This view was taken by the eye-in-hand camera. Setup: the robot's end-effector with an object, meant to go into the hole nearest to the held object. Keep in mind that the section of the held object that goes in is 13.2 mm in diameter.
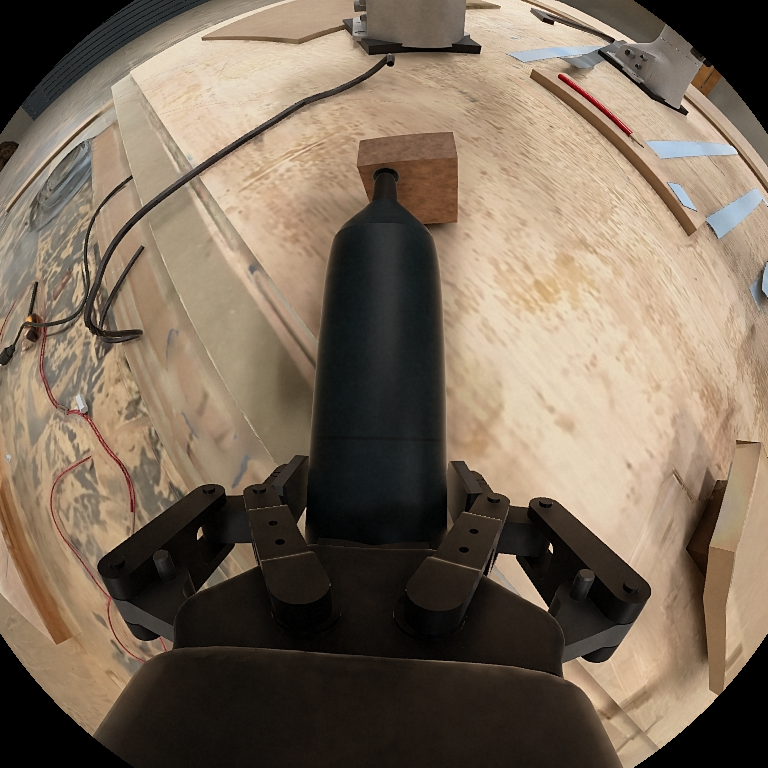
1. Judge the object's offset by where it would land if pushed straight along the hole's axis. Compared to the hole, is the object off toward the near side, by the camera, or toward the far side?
Toward the near side, 2 mm.

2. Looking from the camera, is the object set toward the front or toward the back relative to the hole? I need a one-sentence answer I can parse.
It is set toward the front.

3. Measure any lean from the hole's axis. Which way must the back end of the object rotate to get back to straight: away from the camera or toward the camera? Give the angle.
Away from the camera, 4°

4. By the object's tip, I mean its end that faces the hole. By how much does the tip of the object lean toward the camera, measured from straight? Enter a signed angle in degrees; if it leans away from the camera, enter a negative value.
-4°
